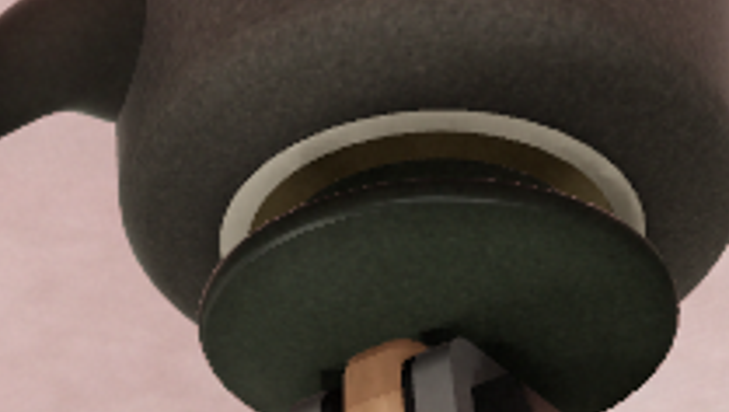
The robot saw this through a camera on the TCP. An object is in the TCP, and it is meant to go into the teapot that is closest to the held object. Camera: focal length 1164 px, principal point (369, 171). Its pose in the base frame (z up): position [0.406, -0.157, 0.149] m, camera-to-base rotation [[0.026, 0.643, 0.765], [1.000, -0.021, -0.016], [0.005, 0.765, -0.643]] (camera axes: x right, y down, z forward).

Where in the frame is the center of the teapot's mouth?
(431, 255)

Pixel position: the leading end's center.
(433, 259)

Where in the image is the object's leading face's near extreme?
(428, 156)

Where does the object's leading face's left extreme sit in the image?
(276, 266)

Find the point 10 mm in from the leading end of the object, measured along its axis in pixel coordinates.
(436, 323)

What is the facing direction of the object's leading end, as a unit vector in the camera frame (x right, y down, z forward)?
[-0.01, -0.76, 0.64]

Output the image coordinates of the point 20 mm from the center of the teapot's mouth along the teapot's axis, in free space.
(437, 383)

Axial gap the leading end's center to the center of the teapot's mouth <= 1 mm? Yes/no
No

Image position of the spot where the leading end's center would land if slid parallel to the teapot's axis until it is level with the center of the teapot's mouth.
(432, 237)

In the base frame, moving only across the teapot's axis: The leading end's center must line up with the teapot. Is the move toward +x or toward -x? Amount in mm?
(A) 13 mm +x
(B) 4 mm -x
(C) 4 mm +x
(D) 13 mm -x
C

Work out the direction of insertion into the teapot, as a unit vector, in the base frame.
[0.00, 0.00, -1.00]

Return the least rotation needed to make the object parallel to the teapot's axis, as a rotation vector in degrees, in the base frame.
[0, 0, 0]

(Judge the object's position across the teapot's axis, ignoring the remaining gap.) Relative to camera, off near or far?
Near

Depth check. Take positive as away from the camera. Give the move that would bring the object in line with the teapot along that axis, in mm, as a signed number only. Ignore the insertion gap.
+4
